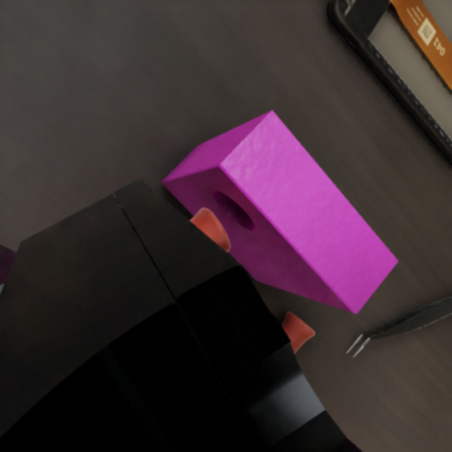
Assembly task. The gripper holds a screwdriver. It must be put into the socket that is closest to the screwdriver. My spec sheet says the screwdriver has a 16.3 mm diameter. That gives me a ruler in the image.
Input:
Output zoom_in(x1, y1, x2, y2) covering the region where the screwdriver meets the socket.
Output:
zoom_in(180, 180, 280, 280)
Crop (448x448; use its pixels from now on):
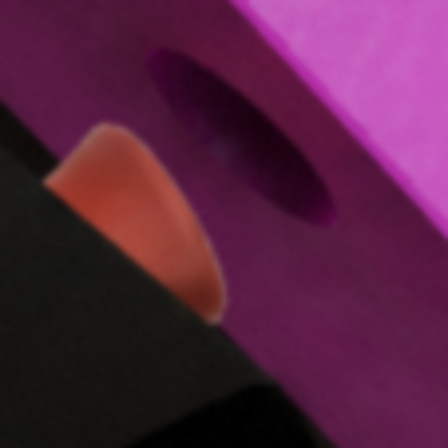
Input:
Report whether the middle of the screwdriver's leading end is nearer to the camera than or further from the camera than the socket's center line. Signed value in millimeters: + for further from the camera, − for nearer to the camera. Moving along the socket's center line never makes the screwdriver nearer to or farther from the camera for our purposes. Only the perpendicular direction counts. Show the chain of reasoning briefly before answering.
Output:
Leading end at [167, 218], socket at [240, 138]
Gap along the axis ≈ 7.1 mm
Pushed straight in, it lands at [232, 148]
Its miss has a component of 12.4 px further from the camera
Scale that way ≈ 3.58 px/mm
Offset = 12.4 / 3.58 = 3.5 mm
Answer: 3.5
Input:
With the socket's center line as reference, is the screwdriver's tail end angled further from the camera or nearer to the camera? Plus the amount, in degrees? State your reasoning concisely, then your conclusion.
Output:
If it were straight, the screwdriver would be seen about 78° from end-on
It's seen about 77° from end-on
Its tail end leans 78 - 77 = 1° nearer to the camera, so its leading end points further from the camera
Answer: Nearer, 1 degree
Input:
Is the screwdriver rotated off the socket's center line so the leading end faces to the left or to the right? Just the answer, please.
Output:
Right
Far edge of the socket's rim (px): [218, 161]
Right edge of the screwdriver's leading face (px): [227, 315]
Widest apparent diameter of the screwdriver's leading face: 228 px
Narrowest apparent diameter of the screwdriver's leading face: 51 px
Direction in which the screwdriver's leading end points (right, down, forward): [0.83, -0.50, 0.24]
